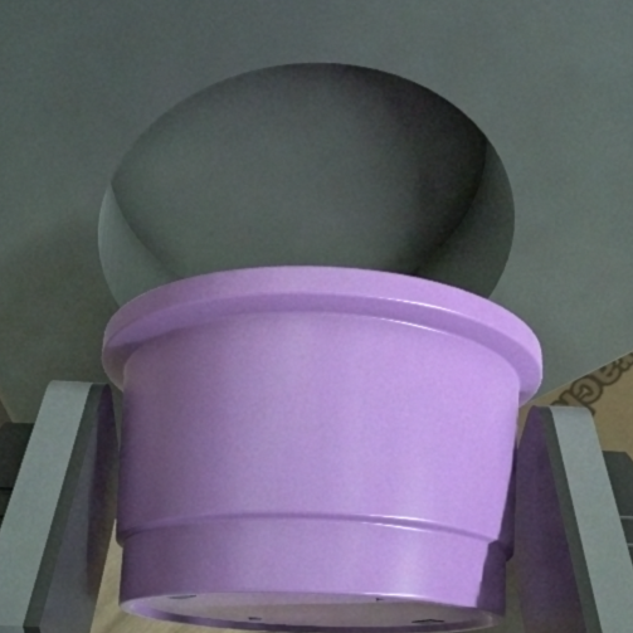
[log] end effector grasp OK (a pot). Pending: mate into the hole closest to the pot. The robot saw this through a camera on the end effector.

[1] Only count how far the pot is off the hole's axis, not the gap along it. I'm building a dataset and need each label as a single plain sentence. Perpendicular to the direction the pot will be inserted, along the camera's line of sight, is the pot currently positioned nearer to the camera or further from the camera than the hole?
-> It is positioned further from the camera.

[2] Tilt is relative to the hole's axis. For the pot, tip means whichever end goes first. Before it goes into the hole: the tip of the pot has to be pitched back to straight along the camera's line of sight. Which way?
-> Away from the lens

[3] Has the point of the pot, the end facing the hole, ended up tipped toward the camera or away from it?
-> Toward the camera

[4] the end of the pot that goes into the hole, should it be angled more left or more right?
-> left
